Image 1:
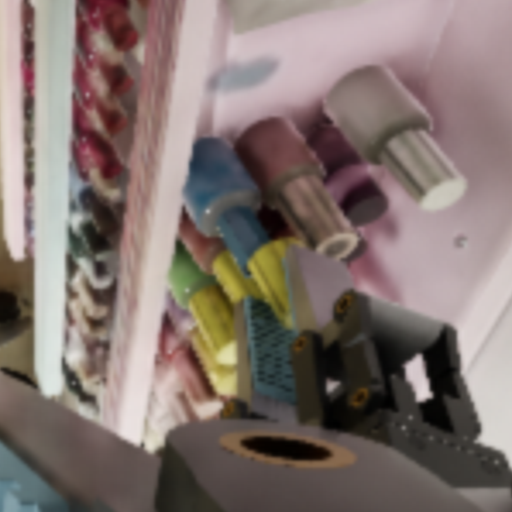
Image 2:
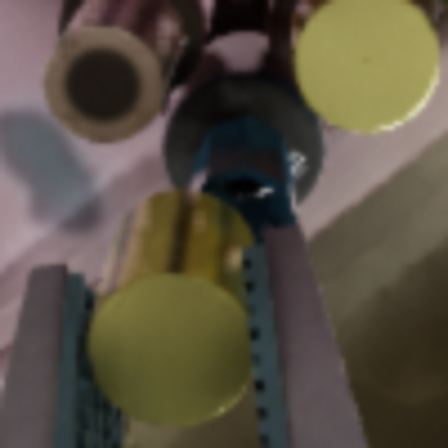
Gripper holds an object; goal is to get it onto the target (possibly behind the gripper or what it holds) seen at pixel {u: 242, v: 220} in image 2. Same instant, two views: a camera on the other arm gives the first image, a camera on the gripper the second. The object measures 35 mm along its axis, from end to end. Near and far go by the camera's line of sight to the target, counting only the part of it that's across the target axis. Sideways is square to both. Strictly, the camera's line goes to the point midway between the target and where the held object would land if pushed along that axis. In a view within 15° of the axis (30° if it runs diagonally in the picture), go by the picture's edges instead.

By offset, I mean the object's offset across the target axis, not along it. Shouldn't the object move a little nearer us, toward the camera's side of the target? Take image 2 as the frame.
Yes

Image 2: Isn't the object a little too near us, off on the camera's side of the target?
No

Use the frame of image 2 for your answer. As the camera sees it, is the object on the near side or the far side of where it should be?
the far side

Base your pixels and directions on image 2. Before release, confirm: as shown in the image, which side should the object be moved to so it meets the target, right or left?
Right

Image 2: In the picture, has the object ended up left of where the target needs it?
Yes
